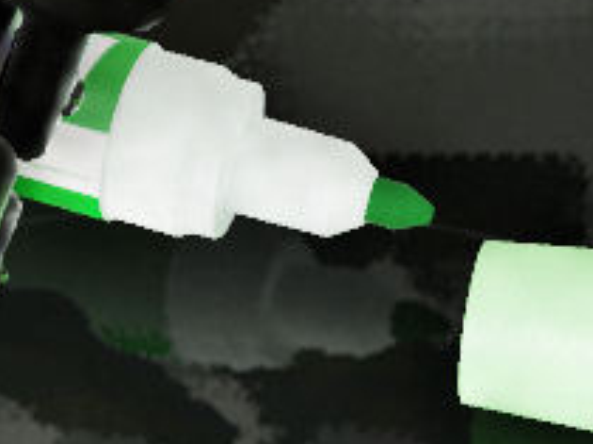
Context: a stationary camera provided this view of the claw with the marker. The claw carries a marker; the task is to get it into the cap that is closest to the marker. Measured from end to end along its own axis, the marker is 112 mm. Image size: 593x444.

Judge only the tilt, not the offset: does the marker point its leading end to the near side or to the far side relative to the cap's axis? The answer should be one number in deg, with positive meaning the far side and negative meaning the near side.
6
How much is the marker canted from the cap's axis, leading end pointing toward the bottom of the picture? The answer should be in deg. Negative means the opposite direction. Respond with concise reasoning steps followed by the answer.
Leading end at (432, 215)
30 mm back along its center line: (133, 133)
If it were straight, that would be at (133, 179)
The difference has a component of 44.0 px toward the top of the picture
At about 10.12 px/mm, that's 44.0 / 10.12 = 4.3 mm
Its back end leans asin(4.3 / 30) = 8° that way, so its leading end points toward the bottom of the picture
So: 8
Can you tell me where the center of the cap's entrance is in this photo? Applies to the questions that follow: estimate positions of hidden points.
(474, 322)
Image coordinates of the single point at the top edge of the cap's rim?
(485, 248)
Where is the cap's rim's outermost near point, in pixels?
(465, 323)
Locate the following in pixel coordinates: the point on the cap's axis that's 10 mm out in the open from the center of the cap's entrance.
(368, 306)
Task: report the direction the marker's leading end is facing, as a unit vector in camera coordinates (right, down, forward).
[0.93, 0.28, -0.22]
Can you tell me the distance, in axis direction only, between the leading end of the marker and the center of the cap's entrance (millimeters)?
5.4
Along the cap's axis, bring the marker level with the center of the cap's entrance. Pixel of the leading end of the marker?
(490, 222)
